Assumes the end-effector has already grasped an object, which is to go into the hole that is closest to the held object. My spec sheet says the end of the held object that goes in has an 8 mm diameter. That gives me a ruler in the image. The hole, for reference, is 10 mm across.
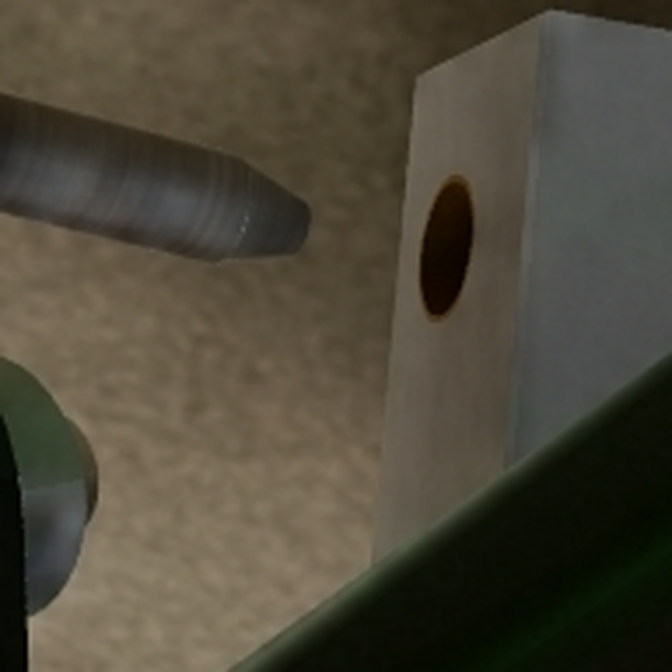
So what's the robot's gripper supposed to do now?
Tilt the object's rear end 5° toward the bottom of the picture and 11° further from the camera, pivoting on its leading end. Shift the object 5.7 mm further from the camera. Then slide it straight in.
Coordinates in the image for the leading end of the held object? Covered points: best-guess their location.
(298, 228)
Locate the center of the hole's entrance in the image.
(445, 248)
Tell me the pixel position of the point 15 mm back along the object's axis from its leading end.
(111, 180)
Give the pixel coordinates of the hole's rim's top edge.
(456, 180)
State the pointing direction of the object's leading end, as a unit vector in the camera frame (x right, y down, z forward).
[0.89, 0.23, 0.39]
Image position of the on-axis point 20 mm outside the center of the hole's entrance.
(185, 207)
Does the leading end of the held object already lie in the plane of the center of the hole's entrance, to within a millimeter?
No
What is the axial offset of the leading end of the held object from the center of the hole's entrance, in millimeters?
13.2 mm
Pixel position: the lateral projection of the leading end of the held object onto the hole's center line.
(275, 221)
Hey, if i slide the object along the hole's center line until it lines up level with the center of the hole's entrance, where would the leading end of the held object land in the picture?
(472, 255)
